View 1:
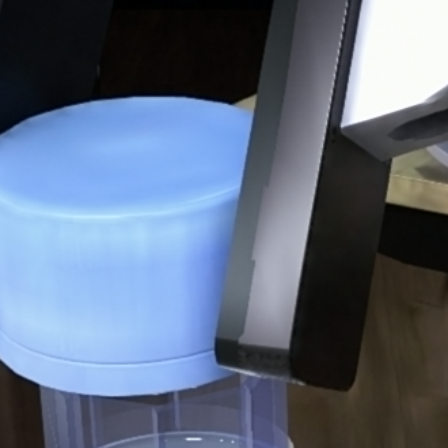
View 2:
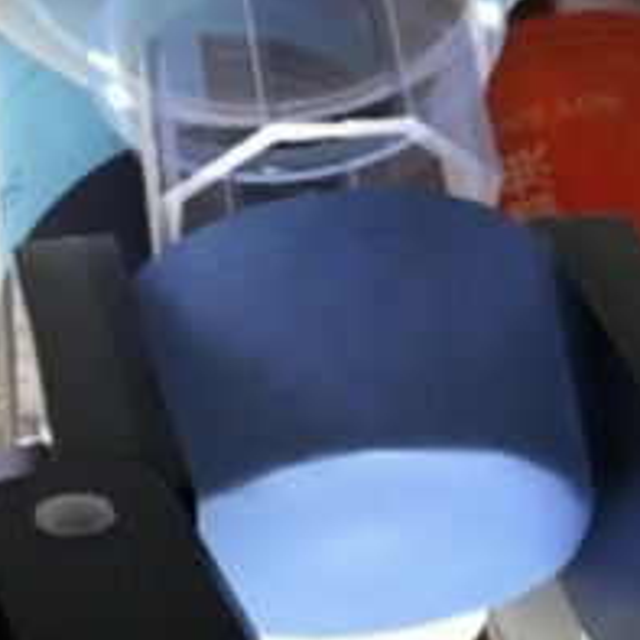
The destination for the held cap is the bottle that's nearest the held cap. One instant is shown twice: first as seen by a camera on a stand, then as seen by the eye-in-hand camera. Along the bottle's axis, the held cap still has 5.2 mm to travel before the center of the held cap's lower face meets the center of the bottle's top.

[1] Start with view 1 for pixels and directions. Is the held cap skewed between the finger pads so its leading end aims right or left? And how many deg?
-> Right, 1°

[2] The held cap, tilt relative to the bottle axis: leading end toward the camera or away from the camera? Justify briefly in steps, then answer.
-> Leading end at [149, 318]
10 mm back along its center line: [140, 228]
If it were straight, that would be at [143, 225]
The difference has a component of 2.8 px toward the camera
At about 3.6 px/mm, that's 2.8 / 3.6 = 0.8 mm
Its rear end leans asin(0.8 / 10) = 5° that way, so its leading end points away from the camera
Answer: Away

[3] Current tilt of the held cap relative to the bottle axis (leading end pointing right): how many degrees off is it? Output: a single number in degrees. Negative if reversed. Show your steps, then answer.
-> Leading end at [149, 318]
10 mm back along its center line: [140, 228]
If it were straight, that would be at [143, 225]
The difference has a component of 3.4 px left
At about 10.52 px/mm, that's 3.4 / 10.52 = 0.3 mm
Its rear end leans asin(0.3 / 10) = 2° that way, so its leading end points right
Answer: 2

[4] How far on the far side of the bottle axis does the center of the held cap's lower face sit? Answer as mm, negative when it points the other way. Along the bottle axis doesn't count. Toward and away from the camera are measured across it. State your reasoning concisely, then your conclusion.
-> View 1: leading end at [149, 318], bottle at [163, 356]
View 2: leading end at [329, 309], bottle at [325, 231]
Let g be the gap along the axis, d the offset away from view 1's camera, and s the offset to the right in view 1
s ≈ -1.2 mm
In view 1 it looks 3.9 mm out along the axis: 0.9 g + 0.43 d = 3.9
In view 2 it looks 5.4 mm out along the axis: 0.8 g - 0.58 d - 0.17 s = 5.4
Solving: g = 5.2 mm, d = -1.8 mm
Answer: -1.8
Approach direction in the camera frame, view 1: [-0.04, 0.93, 0.36]
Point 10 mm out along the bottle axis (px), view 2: [345, 348]
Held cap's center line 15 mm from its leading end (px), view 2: [359, 504]
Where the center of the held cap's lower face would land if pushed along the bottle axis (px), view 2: [319, 250]
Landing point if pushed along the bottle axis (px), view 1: [152, 364]
